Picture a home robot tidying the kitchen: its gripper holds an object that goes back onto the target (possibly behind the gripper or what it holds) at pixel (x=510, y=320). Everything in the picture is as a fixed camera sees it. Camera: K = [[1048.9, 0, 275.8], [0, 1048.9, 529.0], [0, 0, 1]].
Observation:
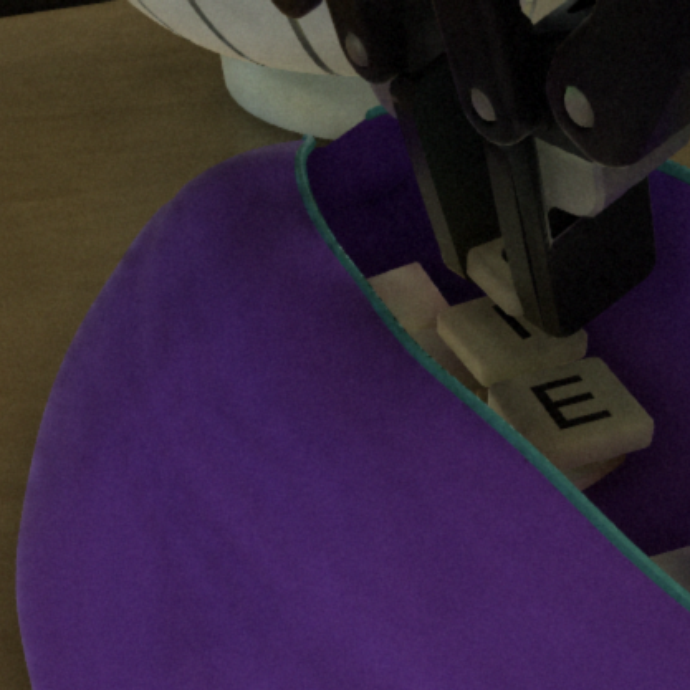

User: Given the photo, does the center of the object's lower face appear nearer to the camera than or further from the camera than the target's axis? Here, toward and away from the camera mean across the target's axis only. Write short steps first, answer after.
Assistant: Leading end at [534, 278], target at [510, 320]
Gap along the axis ≈ 5.3 mm
Pushed straight on, it lands at [532, 305]
Its miss has a component of 14.4 px further from the camera
Scale that way ≈ 3.42 px/mm
Offset = 14.4 / 3.42 = 4.2 mm
Answer: further
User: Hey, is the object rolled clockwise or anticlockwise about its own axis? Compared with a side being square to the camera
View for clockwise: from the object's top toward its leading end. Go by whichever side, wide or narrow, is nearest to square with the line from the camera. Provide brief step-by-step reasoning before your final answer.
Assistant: Across its leading end, its midline runs from [482, 292] to [585, 265]
Square to the camera, that would run from [476, 276] to [593, 281]
So it's rolled about 32° anticlockwise
Answer: anticlockwise
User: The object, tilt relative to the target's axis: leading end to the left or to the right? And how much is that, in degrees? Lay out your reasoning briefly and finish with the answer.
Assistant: Leading end at [534, 278]
10 mm back along its center line: [539, 221]
If it were straight, that would be at [536, 223]
The difference has a component of 3.0 px to the right
At about 6.55 px/mm, that's 3.0 / 6.55 = 0.5 mm
Its top leans asin(0.5 / 10) = 3° that way, so its leading end points to the left
Answer: 3° left
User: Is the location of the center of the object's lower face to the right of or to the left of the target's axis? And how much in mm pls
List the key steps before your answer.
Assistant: Leading end at [534, 278], target at [510, 320]
Gap along the axis ≈ 5.3 mm
Pushed straight on, it lands at [532, 305]
Its miss has a component of 21.7 px to the right
Scale that way ≈ 6.17 px/mm
Offset = 21.7 / 6.17 = 3.5 mm
Answer: 3.5 mm right
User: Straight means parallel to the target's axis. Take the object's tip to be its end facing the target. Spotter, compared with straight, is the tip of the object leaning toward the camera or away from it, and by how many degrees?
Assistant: Toward the camera, 2°
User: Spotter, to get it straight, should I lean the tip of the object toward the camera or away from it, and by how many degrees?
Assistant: Away from the camera, 2°
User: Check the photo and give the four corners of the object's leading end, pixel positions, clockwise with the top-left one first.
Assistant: [456, 266], [556, 241], [616, 291], [510, 320]
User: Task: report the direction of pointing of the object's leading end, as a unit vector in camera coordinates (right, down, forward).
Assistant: [0.08, 0.73, 0.68]
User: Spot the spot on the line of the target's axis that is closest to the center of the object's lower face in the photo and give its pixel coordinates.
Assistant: [511, 293]
